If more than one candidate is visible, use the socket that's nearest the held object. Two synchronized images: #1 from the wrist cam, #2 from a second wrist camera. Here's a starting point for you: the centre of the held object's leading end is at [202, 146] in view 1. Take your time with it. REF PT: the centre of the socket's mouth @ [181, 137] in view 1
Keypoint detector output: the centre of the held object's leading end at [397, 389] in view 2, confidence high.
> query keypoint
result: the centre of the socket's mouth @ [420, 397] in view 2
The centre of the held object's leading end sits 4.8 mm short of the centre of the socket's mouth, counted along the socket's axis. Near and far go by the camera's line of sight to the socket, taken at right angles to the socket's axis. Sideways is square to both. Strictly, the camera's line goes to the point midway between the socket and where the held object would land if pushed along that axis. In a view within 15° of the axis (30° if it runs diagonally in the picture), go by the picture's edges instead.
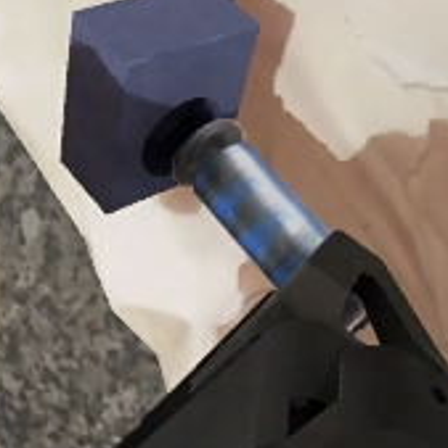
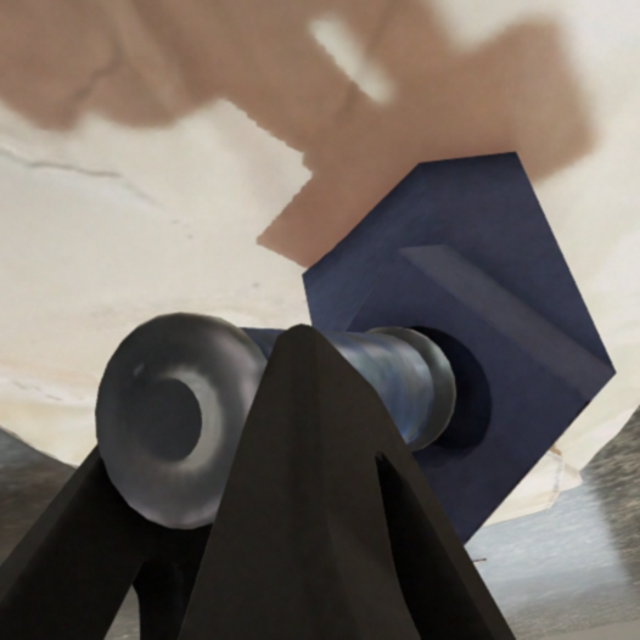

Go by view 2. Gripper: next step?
Swing the held object's tail end 6° toward the bottom of the picture and 7° further from the camera, pivoting on its leading end. Move the held object 0.3 cm toward the bottom of the picture. Then slide it straight in.
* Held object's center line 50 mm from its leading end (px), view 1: [336, 297]
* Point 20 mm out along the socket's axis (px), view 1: [232, 187]
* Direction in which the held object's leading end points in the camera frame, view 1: [-0.66, -0.72, 0.23]
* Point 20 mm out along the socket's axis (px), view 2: [366, 426]
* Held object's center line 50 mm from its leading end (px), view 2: [219, 413]
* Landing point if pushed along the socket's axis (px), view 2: [409, 383]
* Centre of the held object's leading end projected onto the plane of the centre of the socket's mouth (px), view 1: [191, 135]
